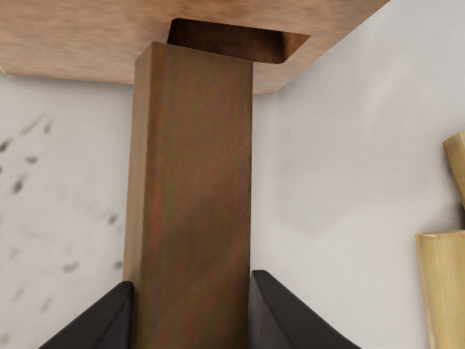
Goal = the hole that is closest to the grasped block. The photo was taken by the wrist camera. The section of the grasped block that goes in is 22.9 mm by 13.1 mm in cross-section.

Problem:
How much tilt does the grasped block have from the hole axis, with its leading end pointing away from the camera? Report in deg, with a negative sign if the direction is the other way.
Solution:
0
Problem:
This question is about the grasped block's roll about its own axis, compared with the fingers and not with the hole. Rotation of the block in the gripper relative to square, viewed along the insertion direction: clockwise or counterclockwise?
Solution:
Clockwise
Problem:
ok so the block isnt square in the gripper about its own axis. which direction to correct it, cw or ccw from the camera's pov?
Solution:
ccw
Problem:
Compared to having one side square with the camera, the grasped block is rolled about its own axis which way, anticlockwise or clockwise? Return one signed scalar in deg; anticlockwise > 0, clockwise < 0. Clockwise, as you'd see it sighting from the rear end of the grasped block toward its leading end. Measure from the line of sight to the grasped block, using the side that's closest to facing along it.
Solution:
-22
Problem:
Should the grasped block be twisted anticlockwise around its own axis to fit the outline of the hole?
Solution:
Yes
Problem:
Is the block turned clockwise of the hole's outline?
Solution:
Yes.
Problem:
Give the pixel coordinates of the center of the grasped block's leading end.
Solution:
x=194, y=60
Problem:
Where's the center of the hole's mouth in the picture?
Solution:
x=234, y=44
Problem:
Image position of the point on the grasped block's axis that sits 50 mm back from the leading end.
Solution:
x=190, y=303
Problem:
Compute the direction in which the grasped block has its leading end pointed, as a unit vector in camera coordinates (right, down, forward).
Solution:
[-0.01, -0.99, 0.16]
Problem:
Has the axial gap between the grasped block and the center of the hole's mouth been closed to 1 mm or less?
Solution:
No
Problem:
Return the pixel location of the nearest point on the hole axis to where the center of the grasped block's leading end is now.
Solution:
x=234, y=61
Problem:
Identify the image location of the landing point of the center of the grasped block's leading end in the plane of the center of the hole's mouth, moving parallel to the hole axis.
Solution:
x=194, y=42
